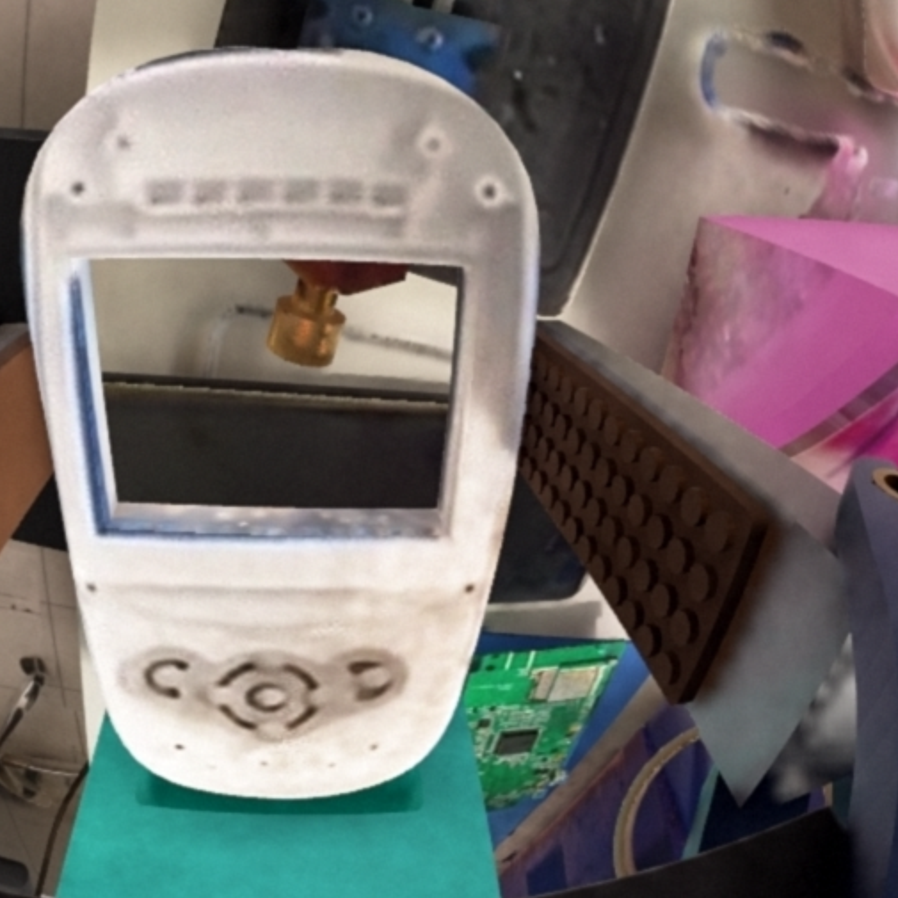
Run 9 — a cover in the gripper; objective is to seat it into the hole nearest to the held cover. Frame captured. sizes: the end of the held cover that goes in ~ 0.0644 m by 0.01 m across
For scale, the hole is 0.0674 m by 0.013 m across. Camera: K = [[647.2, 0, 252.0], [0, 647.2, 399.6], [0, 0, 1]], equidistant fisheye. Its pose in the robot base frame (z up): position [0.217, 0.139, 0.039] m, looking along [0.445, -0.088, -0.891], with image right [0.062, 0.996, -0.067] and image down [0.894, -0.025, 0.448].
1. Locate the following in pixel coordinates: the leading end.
(280, 783)
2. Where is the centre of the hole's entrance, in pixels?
(279, 791)
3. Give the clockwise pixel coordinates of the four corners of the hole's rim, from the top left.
(142, 760), (419, 766), (425, 811), (132, 804)
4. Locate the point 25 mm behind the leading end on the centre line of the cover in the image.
(282, 704)
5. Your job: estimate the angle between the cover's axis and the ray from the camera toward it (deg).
36
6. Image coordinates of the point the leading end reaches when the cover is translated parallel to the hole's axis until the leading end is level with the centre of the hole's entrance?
(280, 817)
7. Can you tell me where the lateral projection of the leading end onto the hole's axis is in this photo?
(279, 754)
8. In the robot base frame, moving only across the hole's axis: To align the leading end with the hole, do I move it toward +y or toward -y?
-y
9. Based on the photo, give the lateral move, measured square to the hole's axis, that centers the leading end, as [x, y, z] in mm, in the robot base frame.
[0.0, -0.6, -7.4]
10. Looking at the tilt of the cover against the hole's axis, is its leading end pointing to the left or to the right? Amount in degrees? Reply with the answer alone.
1 degree left
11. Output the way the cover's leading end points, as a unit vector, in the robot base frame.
[0.99, -0.04, 0.12]
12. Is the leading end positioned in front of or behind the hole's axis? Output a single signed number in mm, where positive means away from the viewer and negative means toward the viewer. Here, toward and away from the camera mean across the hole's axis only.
-7.4
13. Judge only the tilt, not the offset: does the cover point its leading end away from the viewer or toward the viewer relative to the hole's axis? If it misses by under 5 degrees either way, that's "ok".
toward
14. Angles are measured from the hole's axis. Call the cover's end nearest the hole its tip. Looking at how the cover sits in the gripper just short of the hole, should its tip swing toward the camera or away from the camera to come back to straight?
Its tip should swing 7° away from the camera.
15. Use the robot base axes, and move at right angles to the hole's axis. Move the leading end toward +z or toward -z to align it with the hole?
-z
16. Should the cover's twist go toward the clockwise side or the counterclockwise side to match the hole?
clockwise
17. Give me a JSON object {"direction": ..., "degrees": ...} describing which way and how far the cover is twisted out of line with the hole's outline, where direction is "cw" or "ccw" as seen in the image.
{"direction": "ccw", "degrees": 2}
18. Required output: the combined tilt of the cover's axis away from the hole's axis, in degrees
7
